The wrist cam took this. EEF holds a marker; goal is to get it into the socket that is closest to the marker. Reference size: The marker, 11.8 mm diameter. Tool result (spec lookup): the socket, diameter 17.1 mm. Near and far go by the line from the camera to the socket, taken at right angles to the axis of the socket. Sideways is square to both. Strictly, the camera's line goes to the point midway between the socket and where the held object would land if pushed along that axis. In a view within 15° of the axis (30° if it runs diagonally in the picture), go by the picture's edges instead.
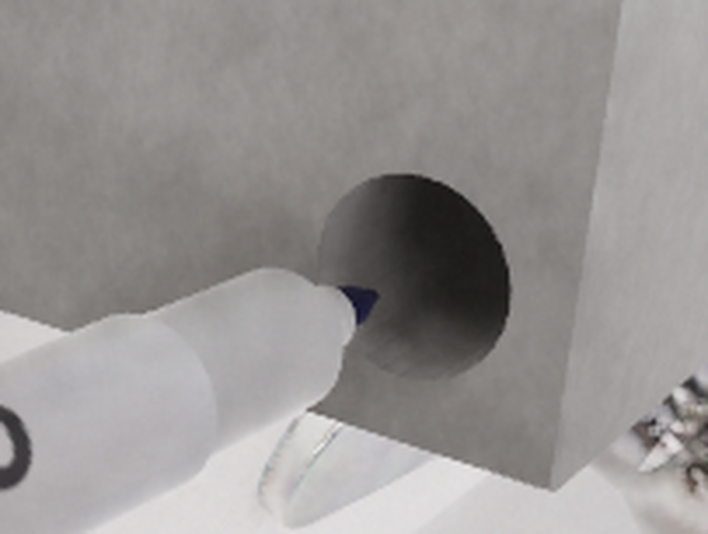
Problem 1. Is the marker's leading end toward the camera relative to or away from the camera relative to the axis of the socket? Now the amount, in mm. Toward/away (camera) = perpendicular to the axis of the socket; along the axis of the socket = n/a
toward, 1.8 mm
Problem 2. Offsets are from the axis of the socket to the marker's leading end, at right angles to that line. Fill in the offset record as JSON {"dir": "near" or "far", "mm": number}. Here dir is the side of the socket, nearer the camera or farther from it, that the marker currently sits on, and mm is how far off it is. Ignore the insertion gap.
{"dir": "near", "mm": 1.8}
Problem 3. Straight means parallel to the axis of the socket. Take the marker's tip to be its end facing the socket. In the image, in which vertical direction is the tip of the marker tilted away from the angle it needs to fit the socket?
Down
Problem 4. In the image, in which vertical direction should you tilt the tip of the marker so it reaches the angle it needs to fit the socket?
Up
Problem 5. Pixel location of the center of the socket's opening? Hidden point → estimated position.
[411, 278]
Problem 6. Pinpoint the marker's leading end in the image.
[375, 295]
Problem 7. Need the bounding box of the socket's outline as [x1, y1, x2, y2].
[317, 173, 510, 380]
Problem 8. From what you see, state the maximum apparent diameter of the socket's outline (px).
216 px
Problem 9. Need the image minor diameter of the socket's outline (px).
183 px
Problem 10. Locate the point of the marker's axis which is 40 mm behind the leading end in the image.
[44, 447]
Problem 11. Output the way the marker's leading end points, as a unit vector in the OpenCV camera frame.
[0.62, -0.27, 0.74]
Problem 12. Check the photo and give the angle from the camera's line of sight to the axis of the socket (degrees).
33.1°
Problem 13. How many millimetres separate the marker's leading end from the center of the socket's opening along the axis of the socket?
8.1 mm
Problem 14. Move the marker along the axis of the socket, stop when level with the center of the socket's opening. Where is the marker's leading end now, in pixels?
[425, 265]
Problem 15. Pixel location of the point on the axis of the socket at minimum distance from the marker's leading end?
[360, 308]
